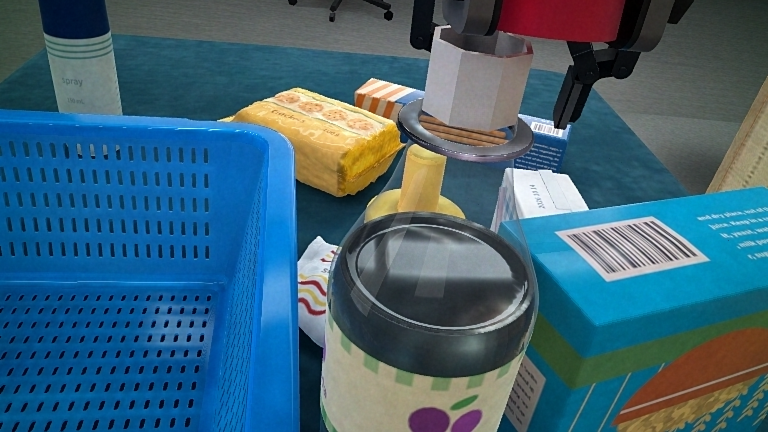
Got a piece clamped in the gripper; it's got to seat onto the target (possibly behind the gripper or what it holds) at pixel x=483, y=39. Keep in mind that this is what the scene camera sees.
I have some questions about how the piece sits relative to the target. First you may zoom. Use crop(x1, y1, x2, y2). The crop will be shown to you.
crop(360, 0, 690, 330)
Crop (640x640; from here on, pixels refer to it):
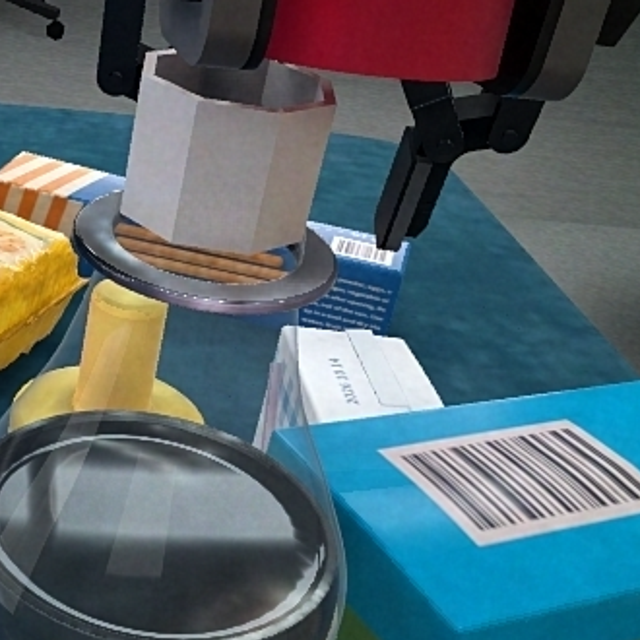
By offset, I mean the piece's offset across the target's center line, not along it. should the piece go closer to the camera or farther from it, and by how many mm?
farther from the camera, 2.4 mm
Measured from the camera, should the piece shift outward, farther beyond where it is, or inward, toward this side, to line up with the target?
Outward
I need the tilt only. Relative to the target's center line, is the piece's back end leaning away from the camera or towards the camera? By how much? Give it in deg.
away, 8 deg
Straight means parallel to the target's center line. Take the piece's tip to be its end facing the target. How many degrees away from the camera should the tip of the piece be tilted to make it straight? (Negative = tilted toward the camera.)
8°
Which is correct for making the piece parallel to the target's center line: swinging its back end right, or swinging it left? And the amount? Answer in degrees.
right, 3 deg
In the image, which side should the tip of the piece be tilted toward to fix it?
Left
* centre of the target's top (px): (238, 77)
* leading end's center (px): (359, 57)
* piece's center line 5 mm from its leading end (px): (368, 10)
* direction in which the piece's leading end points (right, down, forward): [-0.09, 0.90, 0.42]
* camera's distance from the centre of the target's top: 14.5 cm
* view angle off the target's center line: 74 deg
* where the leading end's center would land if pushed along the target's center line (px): (347, 103)
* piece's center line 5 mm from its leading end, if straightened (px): (371, 12)
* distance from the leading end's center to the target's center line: 13.2 mm
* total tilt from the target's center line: 9 deg
